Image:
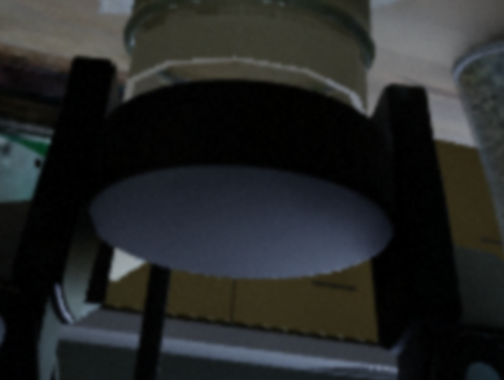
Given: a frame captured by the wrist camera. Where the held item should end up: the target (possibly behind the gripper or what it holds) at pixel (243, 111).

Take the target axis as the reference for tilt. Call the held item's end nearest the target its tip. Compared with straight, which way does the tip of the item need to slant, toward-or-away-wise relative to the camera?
Toward the camera
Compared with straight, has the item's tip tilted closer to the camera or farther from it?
Farther from the camera.
